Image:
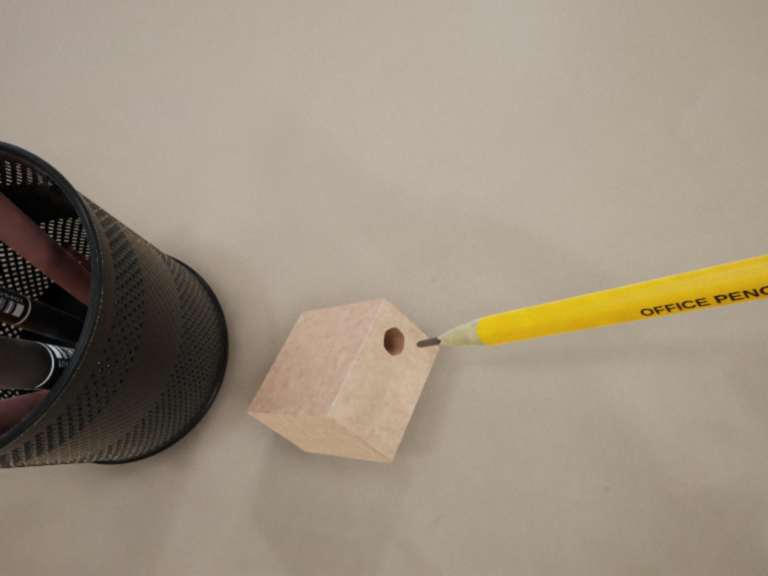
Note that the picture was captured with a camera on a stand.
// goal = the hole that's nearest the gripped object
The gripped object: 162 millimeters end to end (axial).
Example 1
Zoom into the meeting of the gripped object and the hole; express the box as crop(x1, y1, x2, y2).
crop(350, 290, 490, 430)
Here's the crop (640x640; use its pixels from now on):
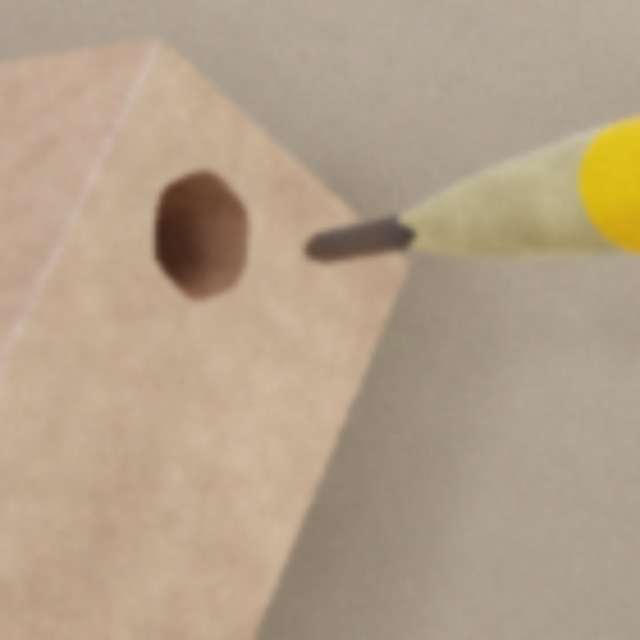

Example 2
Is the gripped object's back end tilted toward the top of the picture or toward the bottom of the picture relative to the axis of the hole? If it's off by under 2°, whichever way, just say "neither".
up

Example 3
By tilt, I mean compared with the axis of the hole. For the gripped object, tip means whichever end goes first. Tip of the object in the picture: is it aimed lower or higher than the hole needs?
lower

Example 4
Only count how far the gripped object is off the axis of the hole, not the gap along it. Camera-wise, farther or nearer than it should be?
Farther

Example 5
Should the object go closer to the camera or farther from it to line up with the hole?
Closer

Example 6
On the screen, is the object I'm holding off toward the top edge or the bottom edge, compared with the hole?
bottom

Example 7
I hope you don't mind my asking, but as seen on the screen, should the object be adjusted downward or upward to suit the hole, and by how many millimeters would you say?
Upward, 1.5 mm

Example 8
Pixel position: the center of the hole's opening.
(202, 235)

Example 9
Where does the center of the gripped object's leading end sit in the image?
(308, 250)

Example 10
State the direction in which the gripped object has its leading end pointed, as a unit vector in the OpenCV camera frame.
[-0.62, 0.20, 0.76]

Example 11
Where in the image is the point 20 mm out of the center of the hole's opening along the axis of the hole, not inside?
(434, 215)

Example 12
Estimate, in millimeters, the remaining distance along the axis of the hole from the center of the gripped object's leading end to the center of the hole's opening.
8.5 mm

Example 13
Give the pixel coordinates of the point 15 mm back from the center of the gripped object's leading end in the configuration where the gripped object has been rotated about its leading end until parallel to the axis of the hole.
(492, 237)

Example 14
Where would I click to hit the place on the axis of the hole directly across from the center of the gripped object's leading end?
(296, 227)

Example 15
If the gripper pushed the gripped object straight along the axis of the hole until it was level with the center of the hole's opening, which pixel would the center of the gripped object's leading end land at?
(214, 258)
